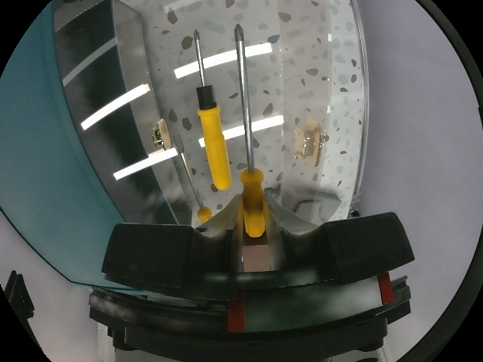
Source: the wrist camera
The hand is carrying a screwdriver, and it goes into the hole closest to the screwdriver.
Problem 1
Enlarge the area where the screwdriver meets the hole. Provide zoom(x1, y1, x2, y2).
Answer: zoom(200, 150, 300, 250)
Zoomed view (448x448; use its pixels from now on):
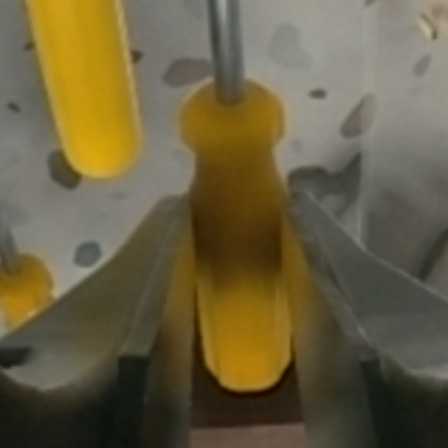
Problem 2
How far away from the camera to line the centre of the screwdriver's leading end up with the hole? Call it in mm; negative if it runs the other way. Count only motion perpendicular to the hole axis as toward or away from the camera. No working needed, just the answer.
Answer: 3
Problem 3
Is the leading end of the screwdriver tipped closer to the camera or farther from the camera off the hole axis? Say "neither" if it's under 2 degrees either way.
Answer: neither
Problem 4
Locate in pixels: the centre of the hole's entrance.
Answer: [249, 365]
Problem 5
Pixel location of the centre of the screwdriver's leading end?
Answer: [248, 361]
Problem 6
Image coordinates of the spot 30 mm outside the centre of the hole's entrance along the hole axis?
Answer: [246, 272]
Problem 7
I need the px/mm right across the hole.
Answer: 4.5
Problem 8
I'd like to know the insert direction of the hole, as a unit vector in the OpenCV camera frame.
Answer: [0.07, 0.80, 0.59]
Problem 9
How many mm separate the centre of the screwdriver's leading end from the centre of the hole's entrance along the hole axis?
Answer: 5 mm
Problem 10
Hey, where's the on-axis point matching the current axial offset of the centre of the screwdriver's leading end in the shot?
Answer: [248, 351]
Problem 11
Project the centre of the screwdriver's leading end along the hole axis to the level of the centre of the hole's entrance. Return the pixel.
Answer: [248, 375]
